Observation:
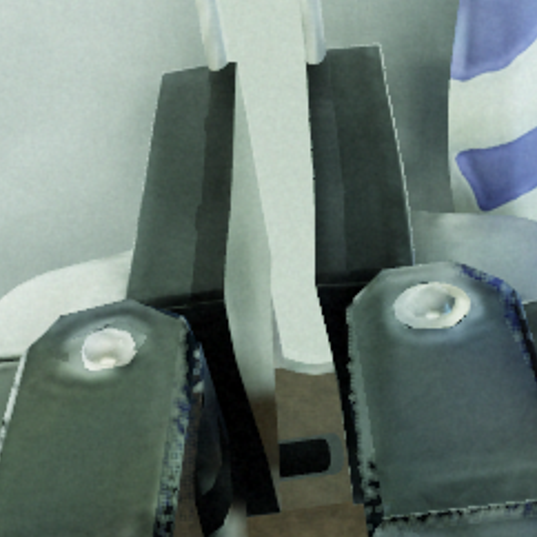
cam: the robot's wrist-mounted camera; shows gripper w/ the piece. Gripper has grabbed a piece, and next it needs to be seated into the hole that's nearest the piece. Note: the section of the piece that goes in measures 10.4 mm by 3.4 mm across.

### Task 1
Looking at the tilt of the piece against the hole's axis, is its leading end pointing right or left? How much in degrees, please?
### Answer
1 deg left
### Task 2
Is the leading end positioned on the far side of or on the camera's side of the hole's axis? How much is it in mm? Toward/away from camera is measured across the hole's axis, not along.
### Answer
4.0 mm to the far side
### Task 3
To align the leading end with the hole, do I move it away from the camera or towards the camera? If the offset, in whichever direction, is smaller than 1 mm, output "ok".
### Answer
towards
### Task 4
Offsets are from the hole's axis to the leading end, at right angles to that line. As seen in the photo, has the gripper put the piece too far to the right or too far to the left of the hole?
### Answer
It has put it too far to the right.
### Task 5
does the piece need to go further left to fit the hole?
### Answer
yes
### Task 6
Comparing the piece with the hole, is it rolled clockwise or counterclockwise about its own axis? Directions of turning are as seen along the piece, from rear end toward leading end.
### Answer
clockwise
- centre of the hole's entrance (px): (273, 461)
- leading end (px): (316, 369)
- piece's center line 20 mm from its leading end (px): (291, 209)
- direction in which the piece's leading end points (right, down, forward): [0.13, 0.82, 0.55]
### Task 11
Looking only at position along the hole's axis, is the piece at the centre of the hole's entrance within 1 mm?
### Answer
no
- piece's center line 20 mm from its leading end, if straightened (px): (287, 209)
